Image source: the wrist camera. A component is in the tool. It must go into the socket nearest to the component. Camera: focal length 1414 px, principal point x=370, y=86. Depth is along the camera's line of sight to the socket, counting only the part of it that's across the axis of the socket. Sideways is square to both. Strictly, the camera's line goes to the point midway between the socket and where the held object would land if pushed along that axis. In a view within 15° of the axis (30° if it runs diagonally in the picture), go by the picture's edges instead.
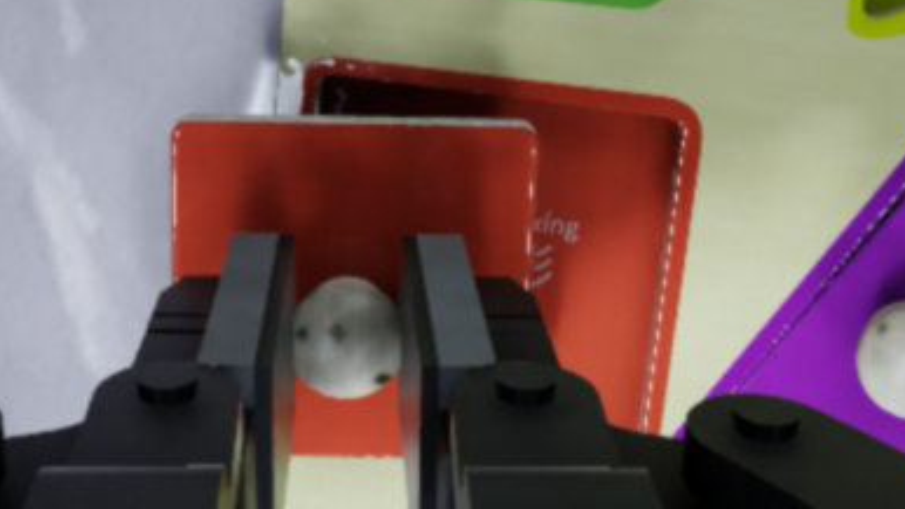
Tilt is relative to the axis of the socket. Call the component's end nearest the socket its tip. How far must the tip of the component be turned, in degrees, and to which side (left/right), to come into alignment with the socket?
10.8 degrees, right
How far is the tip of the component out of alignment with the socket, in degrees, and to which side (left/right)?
10.8 degrees, left
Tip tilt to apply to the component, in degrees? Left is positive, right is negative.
-10.8°
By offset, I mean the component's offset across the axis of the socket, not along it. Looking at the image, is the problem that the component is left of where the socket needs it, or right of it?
It's left of it.
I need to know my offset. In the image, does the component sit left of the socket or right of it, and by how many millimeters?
Left of it, 13 mm
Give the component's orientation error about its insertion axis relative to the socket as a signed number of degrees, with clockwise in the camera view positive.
-4.2°
